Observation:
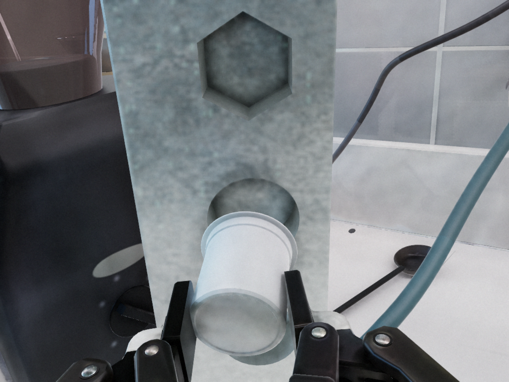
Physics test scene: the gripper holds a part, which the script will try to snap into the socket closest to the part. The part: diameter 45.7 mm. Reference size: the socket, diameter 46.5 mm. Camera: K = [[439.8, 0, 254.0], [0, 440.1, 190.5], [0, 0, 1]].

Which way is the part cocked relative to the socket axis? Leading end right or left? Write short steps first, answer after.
Leading end at [249, 249]
30 mm back along its center line: [241, 295]
If it were straight, that would be at [248, 288]
The difference has a component of 7.0 px left
At about 2.41 px/mm, that's 7.0 / 2.41 = 2.9 mm
Its back end leans asin(2.9 / 30) = 6° that way, so its leading end points right
Answer: Right
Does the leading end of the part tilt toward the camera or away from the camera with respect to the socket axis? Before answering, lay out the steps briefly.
Leading end at [249, 249]
30 mm back along its center line: [241, 295]
If it were straight, that would be at [248, 288]
The difference has a component of 8.1 px away from the camera
At about 1.97 px/mm, that's 8.1 / 1.97 = 4.1 mm
Its back end leans asin(4.1 / 30) = 8° that way, so its leading end points toward the camera
Answer: Toward
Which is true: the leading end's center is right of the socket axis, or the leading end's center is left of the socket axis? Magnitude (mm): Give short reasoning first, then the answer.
Leading end at [249, 249], socket at [253, 220]
Gap along the axis ≈ 17.2 mm
Pushed straight in, it lands at [249, 231]
Its miss has a component of 3.7 px left
Scale that way ≈ 1.97 px/mm
Offset = 3.7 / 1.97 = 1.9 mm
Answer: Left, 1.9 mm
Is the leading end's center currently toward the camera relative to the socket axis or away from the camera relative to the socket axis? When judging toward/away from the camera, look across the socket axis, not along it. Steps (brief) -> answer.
Leading end at [249, 249], socket at [253, 220]
Gap along the axis ≈ 17.2 mm
Pushed straight in, it lands at [249, 231]
Its miss has a component of 11.0 px away from the camera
Scale that way ≈ 1.73 px/mm
Offset = 11.0 / 1.73 = 6.4 mm
Answer: Away
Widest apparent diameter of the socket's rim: 92 px
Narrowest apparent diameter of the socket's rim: 81 px
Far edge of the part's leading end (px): [249, 284]
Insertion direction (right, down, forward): [0.00, -0.41, 0.91]
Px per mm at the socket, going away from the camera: 1.8
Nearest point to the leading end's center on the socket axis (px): [253, 237]
